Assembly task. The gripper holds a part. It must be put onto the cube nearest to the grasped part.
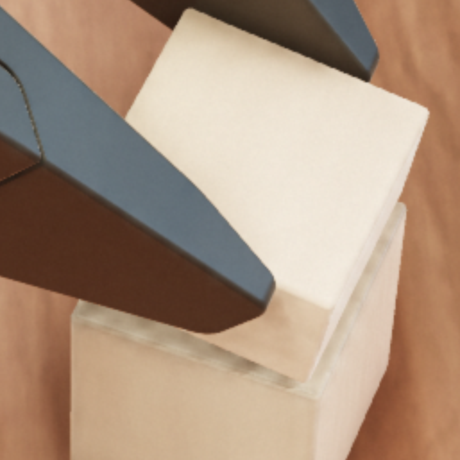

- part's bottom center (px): (234, 234)
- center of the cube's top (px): (239, 257)
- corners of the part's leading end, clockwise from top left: (166, 88), (402, 189), (306, 388), (60, 280)
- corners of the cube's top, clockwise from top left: (162, 125), (410, 201), (320, 397), (63, 314)
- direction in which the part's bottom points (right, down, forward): [-0.12, 0.57, 0.81]
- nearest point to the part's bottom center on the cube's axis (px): (240, 233)
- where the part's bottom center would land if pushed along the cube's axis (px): (233, 257)
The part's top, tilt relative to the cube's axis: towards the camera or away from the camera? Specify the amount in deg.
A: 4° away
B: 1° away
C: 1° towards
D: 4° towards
D
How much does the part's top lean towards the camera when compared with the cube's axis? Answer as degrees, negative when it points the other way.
4
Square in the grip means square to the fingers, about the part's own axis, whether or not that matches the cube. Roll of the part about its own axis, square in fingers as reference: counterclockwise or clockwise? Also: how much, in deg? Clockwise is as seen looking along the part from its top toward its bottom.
2° clockwise
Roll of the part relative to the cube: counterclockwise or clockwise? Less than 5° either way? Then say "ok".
ok
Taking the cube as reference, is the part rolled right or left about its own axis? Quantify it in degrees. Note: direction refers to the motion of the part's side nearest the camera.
1° left
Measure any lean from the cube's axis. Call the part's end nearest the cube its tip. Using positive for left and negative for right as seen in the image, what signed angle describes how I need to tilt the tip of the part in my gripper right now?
-8°
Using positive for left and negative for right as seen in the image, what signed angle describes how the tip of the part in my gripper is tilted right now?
8°
